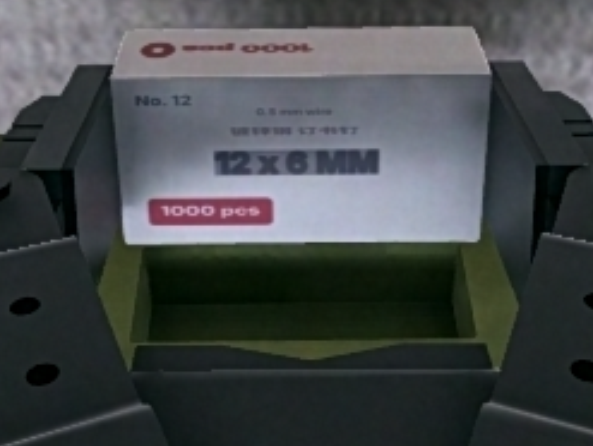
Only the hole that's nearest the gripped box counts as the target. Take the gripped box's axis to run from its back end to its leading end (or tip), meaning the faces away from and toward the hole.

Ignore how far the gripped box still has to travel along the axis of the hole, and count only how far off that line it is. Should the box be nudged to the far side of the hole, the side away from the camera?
Yes
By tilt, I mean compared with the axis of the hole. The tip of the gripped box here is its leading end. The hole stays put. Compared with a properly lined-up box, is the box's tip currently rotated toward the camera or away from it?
The tip is rotated 12° toward the camera.
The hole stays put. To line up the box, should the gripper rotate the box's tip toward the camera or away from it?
Rotate the tip 12° away from the camera.
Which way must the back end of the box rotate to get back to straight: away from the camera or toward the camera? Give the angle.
Toward the camera, 12°
